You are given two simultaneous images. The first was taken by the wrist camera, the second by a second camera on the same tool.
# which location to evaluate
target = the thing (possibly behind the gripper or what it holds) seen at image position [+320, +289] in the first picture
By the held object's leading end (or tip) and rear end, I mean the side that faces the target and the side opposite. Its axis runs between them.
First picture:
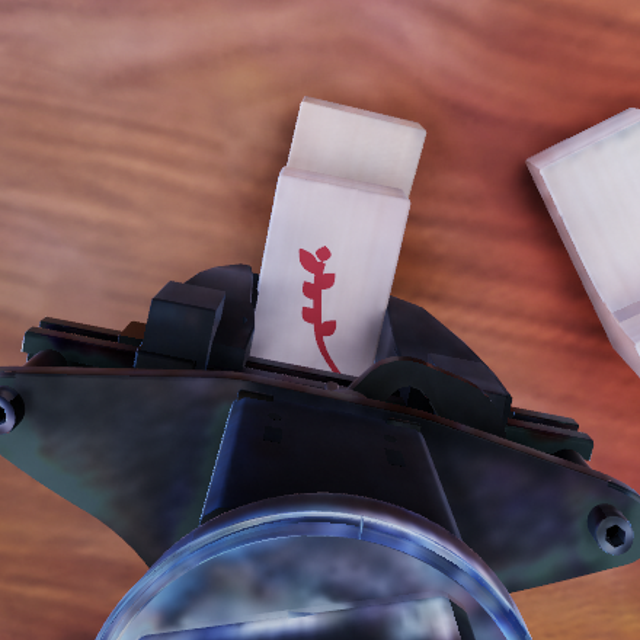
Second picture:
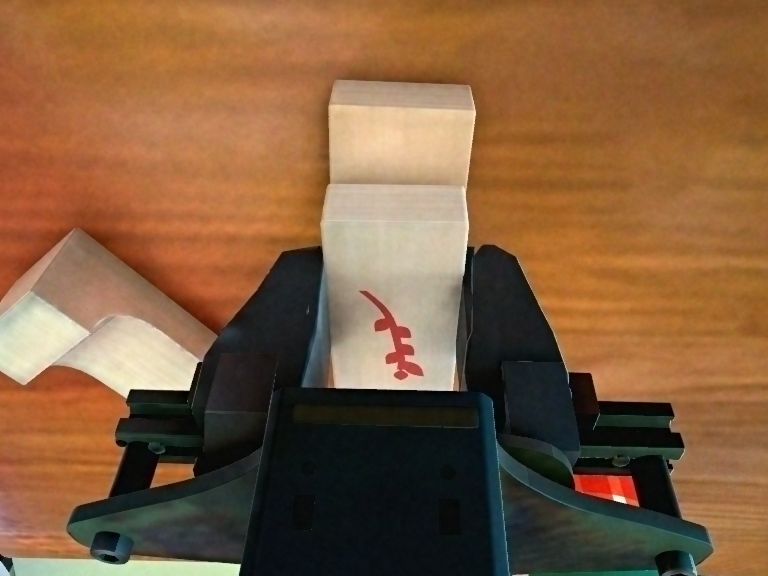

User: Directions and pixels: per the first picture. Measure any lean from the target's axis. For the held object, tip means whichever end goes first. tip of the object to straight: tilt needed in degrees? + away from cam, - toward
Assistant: -3°
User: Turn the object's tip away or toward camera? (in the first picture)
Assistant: toward
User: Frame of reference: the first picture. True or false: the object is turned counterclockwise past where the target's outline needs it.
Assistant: True
